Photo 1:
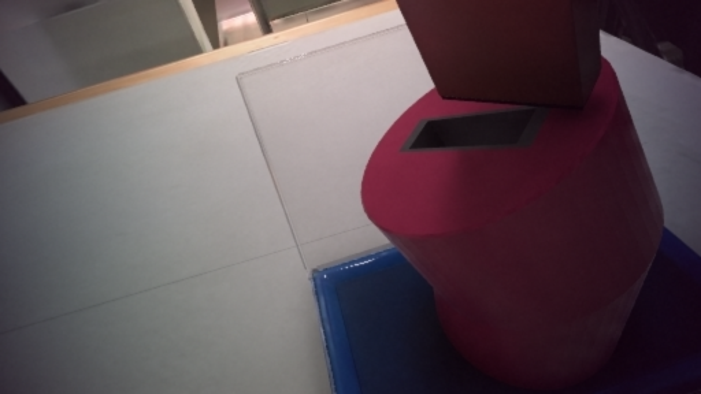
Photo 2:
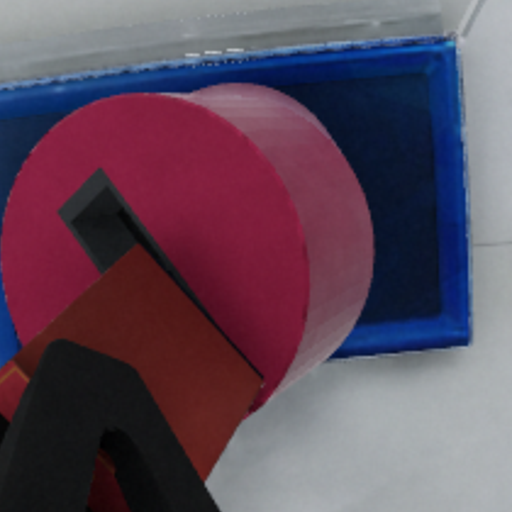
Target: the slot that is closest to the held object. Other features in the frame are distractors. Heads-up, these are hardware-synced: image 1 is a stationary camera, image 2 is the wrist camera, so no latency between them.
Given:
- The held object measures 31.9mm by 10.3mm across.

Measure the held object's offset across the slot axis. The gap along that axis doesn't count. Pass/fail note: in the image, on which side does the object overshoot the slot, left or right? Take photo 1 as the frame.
Right
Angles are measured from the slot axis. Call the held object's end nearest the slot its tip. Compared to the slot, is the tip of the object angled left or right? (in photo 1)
Left.
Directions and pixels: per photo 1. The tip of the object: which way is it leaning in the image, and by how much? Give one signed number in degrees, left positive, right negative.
7°
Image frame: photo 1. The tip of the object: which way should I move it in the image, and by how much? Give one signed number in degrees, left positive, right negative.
-7°
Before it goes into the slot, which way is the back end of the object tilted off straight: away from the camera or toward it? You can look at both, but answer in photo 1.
The back end is tilted 13° toward the camera.
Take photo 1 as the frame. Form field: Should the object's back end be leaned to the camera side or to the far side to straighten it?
The back end should be leaned 13° to the far side.
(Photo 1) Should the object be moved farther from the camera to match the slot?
Yes
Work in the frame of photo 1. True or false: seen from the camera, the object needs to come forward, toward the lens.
False
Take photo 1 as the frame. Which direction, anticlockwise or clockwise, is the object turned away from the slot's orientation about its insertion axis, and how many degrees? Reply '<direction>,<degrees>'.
clockwise,2
